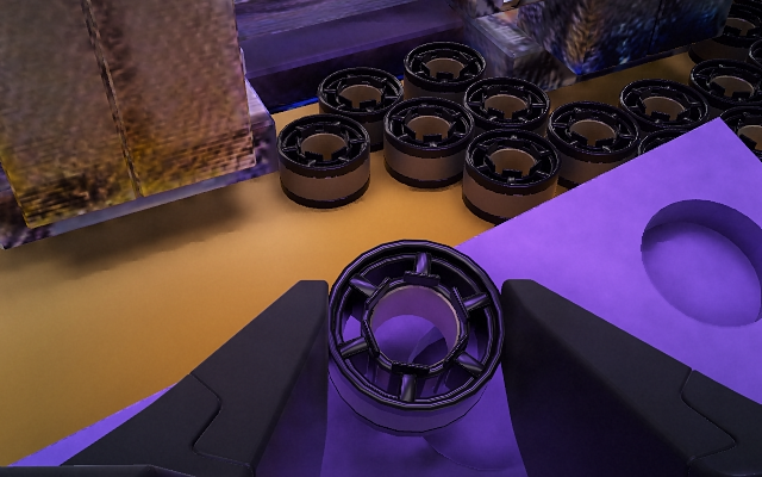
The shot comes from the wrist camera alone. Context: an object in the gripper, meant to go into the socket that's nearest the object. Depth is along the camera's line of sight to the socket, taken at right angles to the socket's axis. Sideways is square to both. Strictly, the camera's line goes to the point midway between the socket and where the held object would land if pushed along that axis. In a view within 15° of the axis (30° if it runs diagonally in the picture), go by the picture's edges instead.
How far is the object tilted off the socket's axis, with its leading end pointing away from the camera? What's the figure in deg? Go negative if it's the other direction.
1

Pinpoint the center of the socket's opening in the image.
(484, 388)

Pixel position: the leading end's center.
(408, 353)

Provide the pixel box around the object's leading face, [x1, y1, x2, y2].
[325, 278, 491, 437]

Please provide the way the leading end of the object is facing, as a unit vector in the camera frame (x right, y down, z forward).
[-0.05, 0.47, 0.88]

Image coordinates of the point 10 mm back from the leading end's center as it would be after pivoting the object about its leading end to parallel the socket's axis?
(414, 328)

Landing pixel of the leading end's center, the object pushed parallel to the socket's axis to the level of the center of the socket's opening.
(401, 378)

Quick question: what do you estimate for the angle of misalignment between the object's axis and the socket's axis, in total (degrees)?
1°
